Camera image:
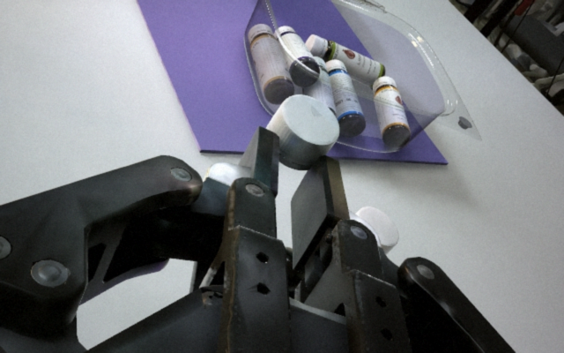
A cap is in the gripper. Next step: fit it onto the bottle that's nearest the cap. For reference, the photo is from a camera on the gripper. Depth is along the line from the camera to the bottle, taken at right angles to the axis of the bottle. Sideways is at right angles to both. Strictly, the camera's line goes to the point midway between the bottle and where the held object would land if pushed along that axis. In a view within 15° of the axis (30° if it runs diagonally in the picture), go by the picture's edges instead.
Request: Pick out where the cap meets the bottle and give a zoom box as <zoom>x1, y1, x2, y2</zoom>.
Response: <zoom>130, 90, 370, 330</zoom>
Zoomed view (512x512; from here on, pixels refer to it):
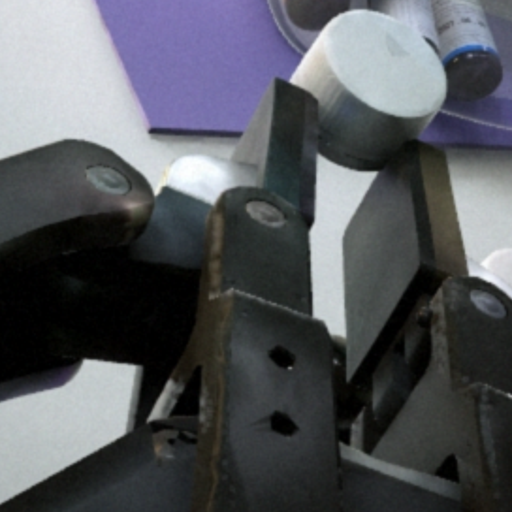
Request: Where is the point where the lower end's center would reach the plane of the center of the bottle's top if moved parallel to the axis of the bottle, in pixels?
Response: [240, 266]
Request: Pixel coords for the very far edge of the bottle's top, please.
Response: [360, 346]
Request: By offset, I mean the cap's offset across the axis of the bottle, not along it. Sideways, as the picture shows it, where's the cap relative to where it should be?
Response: Too far left
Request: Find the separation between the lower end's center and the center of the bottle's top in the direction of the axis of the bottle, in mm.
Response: 38.8 mm
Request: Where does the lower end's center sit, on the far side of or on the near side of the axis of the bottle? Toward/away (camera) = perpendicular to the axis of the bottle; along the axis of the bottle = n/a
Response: Far side
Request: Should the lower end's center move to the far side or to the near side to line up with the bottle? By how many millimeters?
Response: Near side, 5.0 mm
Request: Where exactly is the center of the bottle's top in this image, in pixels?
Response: [342, 372]
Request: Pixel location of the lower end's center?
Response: [347, 116]
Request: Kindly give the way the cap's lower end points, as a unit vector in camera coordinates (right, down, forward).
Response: [-0.42, 0.56, 0.72]
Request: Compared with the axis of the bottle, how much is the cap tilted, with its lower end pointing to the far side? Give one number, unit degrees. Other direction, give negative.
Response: +9
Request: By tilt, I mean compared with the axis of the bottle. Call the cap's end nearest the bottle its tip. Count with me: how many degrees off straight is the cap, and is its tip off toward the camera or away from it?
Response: 9 degrees, away from the camera.
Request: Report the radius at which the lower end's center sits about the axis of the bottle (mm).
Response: 26.0 mm
